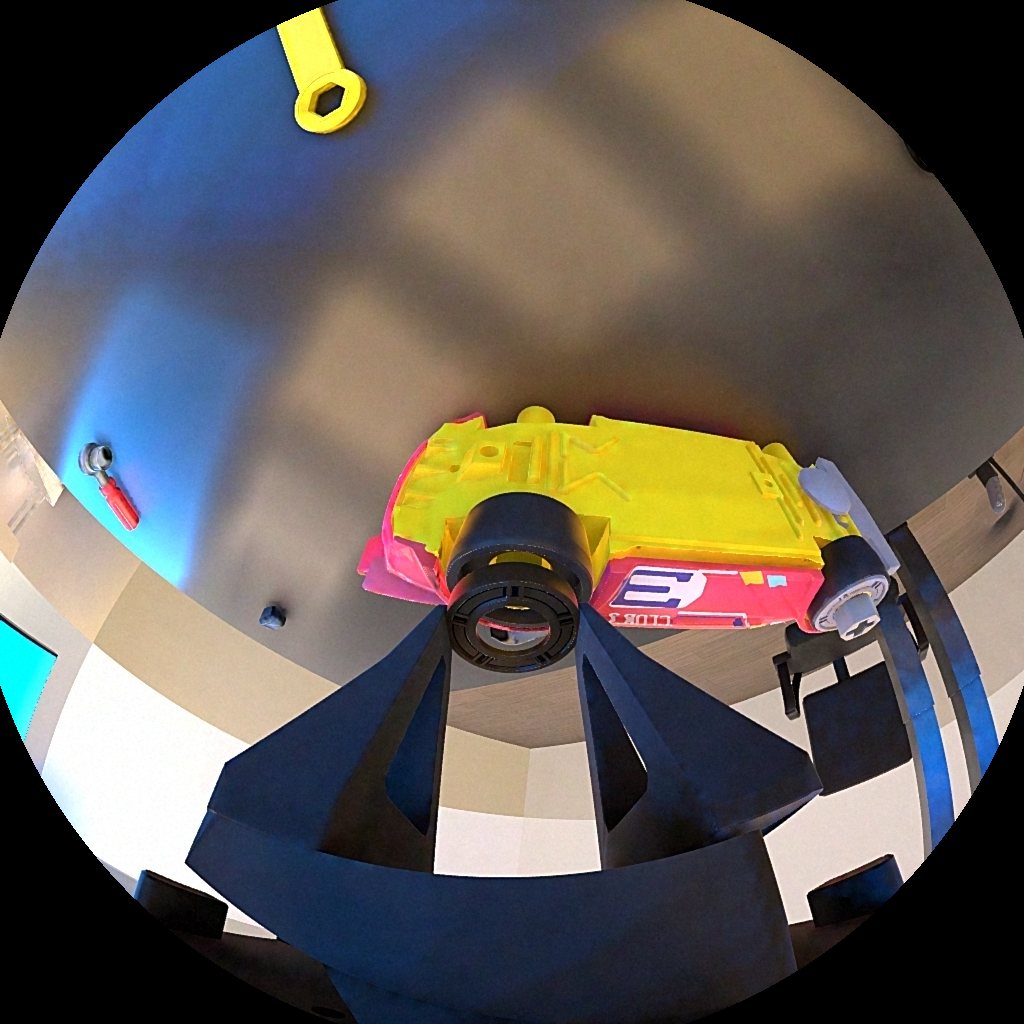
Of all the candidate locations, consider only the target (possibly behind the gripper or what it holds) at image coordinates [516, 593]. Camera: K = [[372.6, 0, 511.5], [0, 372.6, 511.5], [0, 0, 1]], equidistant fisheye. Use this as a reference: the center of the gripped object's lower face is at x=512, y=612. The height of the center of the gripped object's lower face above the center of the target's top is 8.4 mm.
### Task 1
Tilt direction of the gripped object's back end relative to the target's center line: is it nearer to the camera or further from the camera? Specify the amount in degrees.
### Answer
nearer, 15°

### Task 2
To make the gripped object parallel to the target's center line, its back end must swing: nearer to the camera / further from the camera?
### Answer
further

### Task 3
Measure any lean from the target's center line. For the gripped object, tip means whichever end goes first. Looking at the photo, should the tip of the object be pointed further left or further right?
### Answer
It should be pointed further right.

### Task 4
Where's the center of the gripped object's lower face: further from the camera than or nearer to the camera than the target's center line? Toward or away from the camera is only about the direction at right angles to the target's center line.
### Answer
nearer

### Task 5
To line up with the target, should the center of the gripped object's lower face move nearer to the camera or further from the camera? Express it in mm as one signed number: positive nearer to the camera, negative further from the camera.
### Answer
-2
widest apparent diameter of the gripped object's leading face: 129 px
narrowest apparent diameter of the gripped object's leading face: 92 px
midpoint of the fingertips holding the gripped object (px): x=512, y=620
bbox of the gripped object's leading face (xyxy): [447, 560, 577, 652]
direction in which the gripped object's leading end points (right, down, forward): [-0.01, -0.49, 0.87]
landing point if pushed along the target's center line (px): x=515, y=589
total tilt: 16°
